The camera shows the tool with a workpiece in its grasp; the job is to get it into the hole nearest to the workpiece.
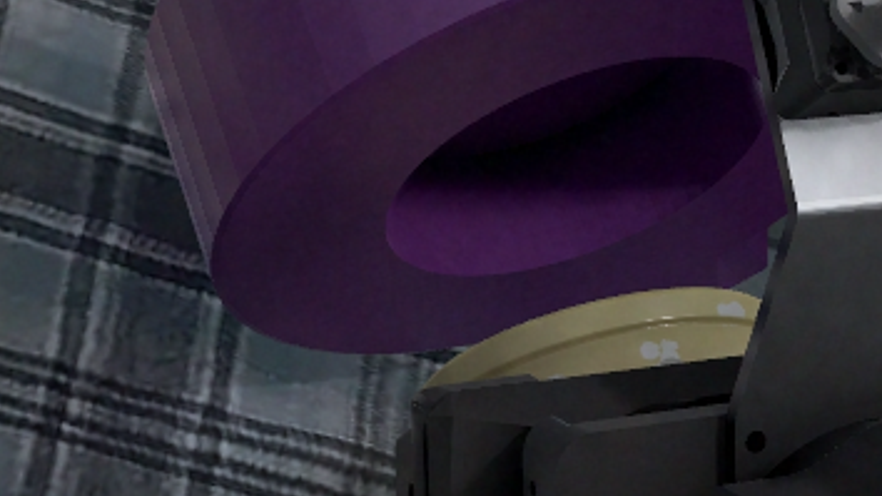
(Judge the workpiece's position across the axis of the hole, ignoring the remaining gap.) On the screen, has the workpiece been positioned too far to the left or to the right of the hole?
It has been positioned too far to the left.

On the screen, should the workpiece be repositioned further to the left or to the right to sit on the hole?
It should be repositioned further to the right.

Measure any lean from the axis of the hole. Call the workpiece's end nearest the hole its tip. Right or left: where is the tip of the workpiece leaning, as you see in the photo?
right

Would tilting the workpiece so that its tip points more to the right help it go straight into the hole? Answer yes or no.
no

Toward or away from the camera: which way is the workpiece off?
Away from the camera

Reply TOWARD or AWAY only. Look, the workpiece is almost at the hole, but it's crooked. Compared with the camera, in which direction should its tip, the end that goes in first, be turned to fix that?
AWAY

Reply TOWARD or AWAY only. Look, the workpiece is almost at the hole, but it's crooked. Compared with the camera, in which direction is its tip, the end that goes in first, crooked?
TOWARD

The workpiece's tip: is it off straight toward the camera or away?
Toward, by 3°.
